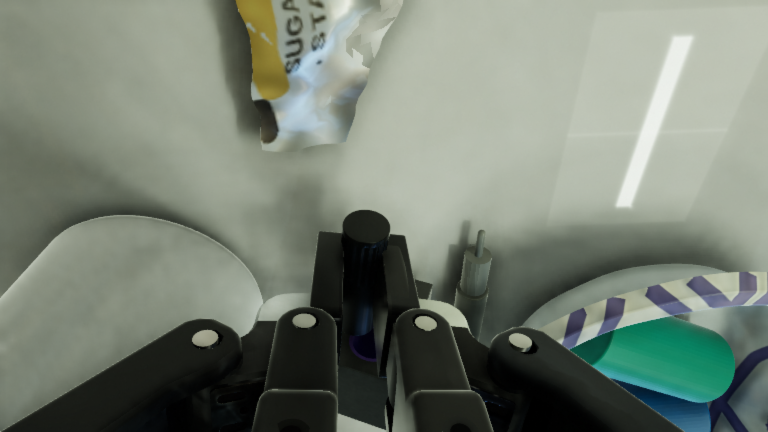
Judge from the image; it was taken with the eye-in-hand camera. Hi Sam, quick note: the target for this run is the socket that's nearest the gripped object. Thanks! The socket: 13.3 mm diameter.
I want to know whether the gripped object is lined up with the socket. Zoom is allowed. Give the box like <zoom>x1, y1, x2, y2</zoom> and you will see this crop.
<zoom>220, 180, 410, 370</zoom>
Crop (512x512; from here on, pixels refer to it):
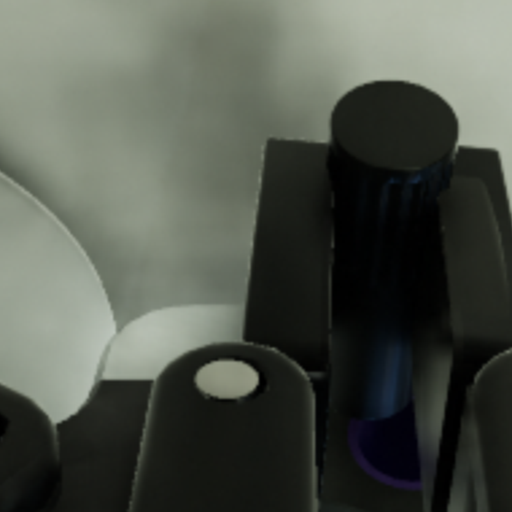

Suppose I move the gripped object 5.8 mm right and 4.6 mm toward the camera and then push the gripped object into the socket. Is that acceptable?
No. Tilt the gripped object's back end 3.3 degrees left and 3.9 degrees away from the camera, pivoting on its leading end. Then make that move, and slide it straight in.

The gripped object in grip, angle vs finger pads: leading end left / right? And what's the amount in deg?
Right, 0.9 degrees

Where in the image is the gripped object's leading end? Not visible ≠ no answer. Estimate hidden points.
(366, 375)

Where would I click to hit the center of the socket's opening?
(413, 433)

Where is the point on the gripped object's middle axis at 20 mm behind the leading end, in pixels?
(378, 267)

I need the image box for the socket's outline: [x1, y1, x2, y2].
[357, 388, 469, 481]

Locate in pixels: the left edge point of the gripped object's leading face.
(313, 372)

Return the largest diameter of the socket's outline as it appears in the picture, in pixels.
113 px

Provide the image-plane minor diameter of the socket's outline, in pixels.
93 px

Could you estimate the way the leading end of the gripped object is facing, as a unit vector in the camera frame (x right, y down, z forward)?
[-0.11, 0.73, 0.68]

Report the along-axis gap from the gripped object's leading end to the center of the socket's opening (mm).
4.6 mm

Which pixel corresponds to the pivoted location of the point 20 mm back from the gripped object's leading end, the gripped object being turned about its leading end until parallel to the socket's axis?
(368, 257)

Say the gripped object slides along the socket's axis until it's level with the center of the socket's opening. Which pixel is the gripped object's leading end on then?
(365, 400)

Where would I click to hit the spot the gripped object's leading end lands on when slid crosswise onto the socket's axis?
(414, 408)
